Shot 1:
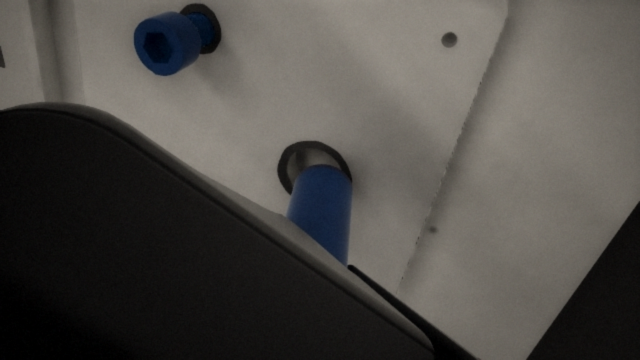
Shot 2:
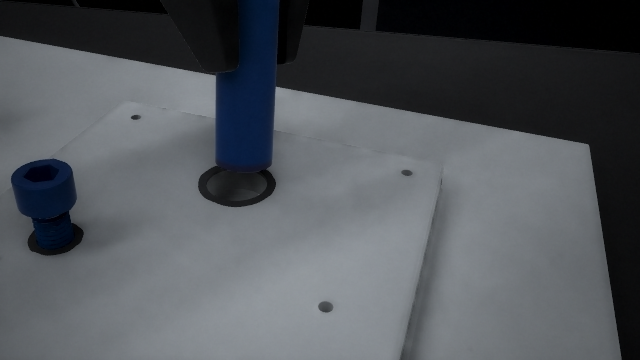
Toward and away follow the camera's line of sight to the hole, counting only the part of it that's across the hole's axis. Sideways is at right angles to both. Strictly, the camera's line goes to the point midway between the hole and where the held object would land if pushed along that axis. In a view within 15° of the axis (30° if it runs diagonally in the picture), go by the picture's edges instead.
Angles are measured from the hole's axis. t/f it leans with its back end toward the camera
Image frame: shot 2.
false

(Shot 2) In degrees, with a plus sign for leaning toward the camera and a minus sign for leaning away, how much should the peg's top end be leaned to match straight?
+12°

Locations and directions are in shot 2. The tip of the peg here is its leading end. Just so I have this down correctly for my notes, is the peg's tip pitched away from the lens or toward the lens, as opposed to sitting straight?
Toward

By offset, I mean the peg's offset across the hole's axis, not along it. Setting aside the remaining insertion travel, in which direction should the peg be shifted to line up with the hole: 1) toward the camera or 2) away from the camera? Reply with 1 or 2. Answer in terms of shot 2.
1

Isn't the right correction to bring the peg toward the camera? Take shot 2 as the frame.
Yes

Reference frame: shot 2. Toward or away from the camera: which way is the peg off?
Away from the camera

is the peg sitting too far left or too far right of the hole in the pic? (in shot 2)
too far right

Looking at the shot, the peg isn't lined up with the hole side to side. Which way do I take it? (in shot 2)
Left

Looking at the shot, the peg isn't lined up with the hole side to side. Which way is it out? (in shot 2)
Right

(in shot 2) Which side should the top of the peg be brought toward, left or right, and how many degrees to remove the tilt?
Left, 2°

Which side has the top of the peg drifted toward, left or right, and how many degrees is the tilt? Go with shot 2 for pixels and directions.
Right, 2°
